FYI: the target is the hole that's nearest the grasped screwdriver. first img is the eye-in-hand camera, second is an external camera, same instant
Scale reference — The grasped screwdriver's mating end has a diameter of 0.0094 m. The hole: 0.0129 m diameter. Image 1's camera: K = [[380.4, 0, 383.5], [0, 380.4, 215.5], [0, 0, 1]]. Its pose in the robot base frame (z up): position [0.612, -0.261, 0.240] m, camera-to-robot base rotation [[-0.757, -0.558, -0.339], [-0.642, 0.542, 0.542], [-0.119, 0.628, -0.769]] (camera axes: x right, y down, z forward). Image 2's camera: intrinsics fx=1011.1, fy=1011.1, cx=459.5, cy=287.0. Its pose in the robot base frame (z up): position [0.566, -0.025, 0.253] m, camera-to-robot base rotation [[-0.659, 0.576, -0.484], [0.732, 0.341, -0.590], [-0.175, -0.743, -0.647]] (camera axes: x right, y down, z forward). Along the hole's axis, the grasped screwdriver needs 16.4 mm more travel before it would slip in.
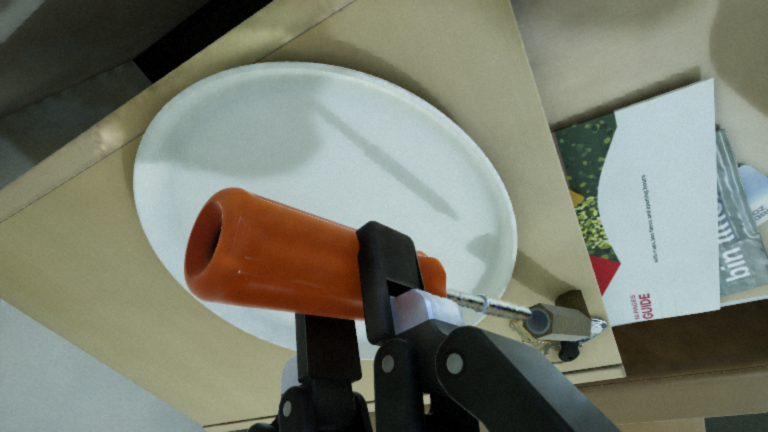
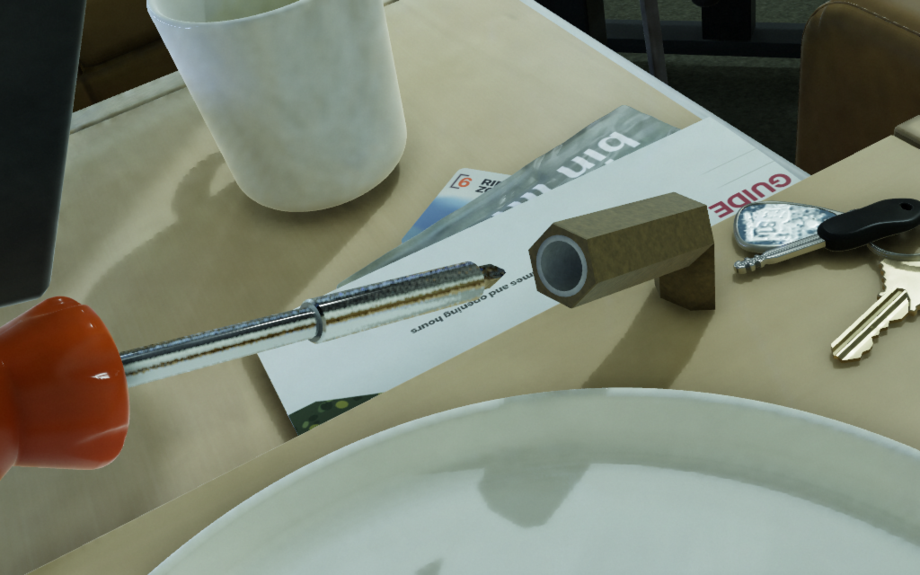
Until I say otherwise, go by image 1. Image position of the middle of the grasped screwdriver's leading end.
(531, 315)
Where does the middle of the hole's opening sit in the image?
(537, 320)
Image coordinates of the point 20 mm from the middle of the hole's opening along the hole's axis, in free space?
(521, 318)
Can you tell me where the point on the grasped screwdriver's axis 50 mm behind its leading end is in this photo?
(487, 305)
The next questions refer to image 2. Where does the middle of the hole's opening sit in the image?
(561, 266)
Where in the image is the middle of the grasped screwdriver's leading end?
(504, 272)
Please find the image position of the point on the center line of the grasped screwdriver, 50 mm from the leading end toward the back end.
(340, 314)
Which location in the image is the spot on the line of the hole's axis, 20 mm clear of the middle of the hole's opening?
(510, 281)
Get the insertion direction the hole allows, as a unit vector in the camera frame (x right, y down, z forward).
[0.67, -0.20, 0.72]
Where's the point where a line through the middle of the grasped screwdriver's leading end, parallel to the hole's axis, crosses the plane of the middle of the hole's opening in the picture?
(545, 260)
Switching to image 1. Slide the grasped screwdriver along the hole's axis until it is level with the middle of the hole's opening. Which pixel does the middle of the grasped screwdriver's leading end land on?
(544, 317)
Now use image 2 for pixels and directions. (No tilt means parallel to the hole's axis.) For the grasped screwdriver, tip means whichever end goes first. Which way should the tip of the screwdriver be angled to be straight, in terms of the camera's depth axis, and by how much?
Away from the camera, 3°
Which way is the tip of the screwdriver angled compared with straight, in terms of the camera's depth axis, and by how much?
Toward the camera, 3°
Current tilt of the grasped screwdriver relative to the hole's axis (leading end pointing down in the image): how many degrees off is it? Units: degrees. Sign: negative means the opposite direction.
1
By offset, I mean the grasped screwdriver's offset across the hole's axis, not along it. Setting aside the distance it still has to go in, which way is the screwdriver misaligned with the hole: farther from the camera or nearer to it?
Farther
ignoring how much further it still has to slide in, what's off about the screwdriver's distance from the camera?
it's too far
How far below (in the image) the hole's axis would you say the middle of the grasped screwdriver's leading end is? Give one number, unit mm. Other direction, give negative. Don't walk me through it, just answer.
-3
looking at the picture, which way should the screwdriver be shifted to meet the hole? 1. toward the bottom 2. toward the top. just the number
1
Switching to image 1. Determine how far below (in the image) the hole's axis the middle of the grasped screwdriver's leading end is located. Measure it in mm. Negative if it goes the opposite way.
-3
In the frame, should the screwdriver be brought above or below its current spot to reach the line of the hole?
Below
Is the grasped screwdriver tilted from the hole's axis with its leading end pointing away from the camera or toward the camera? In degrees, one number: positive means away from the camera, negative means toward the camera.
3
